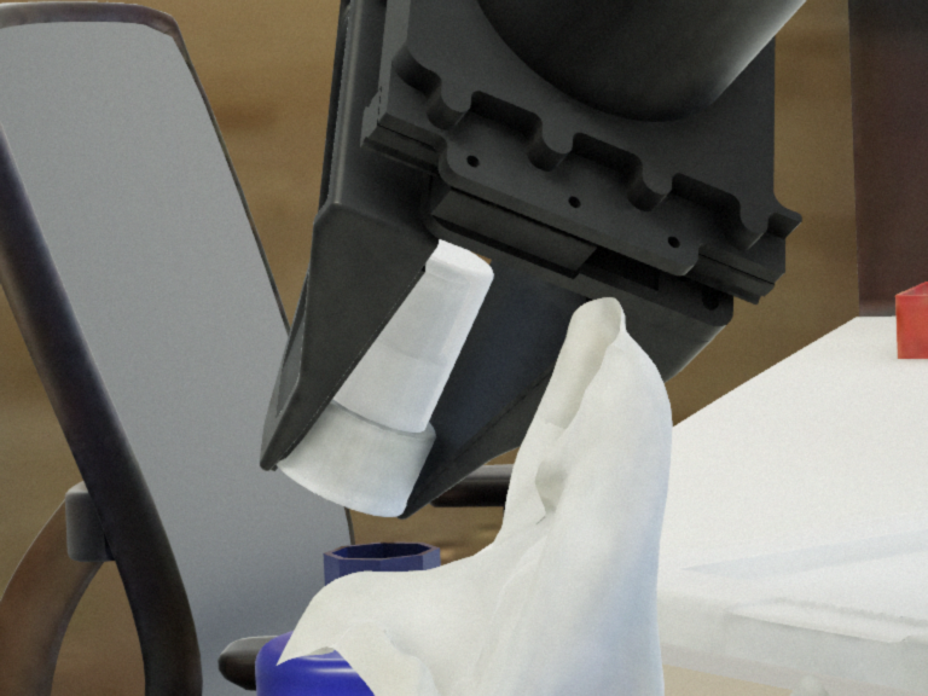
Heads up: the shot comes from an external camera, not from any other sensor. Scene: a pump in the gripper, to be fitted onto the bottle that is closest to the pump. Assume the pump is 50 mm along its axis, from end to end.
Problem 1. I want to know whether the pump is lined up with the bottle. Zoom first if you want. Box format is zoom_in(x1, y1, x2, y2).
zoom_in(140, 150, 600, 610)
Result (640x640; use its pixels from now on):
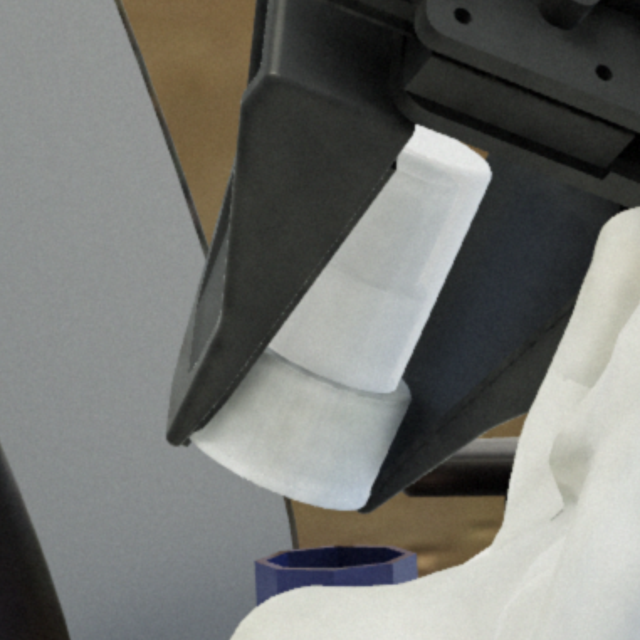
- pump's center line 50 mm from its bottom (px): [421, 139]
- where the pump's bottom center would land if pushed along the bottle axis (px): [278, 553]
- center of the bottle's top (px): [335, 557]
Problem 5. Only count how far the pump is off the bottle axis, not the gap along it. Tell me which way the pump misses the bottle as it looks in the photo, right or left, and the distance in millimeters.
Left, 7.8 millimeters
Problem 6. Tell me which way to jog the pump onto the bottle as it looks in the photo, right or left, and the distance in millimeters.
Right, 7.8 millimeters
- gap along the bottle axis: 12.7 mm
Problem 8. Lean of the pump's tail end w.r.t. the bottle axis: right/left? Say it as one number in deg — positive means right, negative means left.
26
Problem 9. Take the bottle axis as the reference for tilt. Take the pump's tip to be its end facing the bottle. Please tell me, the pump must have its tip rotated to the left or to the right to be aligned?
To the right.
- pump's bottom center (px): [274, 462]
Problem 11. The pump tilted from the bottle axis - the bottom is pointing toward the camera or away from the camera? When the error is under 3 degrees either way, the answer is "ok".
away
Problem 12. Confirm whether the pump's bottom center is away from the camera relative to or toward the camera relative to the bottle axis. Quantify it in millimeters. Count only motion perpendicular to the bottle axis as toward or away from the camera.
away, 6.3 mm
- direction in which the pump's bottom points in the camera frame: [-0.41, 0.89, 0.22]
